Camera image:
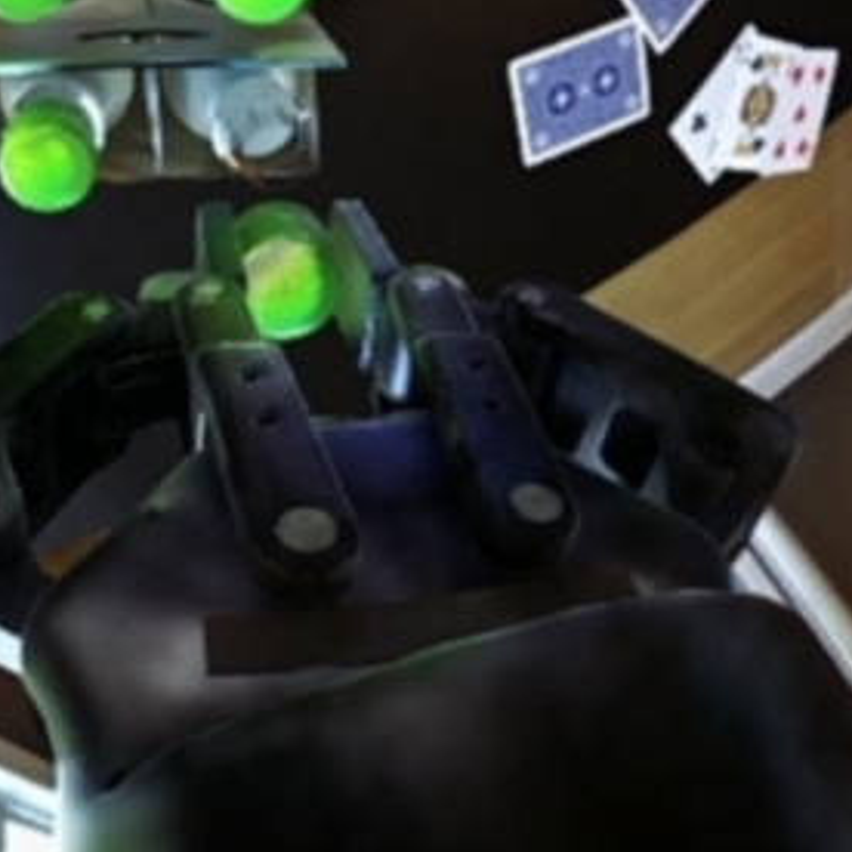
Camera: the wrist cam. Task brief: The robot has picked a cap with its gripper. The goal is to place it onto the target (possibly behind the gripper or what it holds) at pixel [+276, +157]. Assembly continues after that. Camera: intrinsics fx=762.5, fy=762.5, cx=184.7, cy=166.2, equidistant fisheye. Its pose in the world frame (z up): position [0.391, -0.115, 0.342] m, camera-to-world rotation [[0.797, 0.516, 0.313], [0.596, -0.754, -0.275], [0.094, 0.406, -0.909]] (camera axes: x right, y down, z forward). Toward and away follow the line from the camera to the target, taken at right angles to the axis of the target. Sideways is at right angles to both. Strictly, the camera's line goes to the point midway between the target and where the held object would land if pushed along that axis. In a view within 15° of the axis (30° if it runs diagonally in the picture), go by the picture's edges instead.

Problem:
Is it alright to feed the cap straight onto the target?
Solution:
No. Tilt the cap's tail end 4° away from the camera, pivoting on its leading end. Shift the cap 10.1 mm right and 6.3 mm towards the camera. Then push it straight on.

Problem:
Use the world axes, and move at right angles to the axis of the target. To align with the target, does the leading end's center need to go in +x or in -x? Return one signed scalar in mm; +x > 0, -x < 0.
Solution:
-0.6

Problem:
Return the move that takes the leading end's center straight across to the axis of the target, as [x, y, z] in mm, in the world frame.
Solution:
[-0.6, 11.9, 0.0]

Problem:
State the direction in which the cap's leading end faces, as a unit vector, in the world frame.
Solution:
[0.06, -0.04, -1.00]

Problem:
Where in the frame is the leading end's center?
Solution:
(273, 253)

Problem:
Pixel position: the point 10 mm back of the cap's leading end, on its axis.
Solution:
(281, 273)

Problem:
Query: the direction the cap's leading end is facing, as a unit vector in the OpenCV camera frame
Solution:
[-0.07, -0.34, 0.94]

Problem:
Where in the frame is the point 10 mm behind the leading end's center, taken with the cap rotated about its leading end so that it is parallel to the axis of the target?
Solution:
(282, 276)

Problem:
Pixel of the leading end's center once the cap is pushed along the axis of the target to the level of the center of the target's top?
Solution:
(250, 192)

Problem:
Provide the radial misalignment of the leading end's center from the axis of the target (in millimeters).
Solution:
11.9
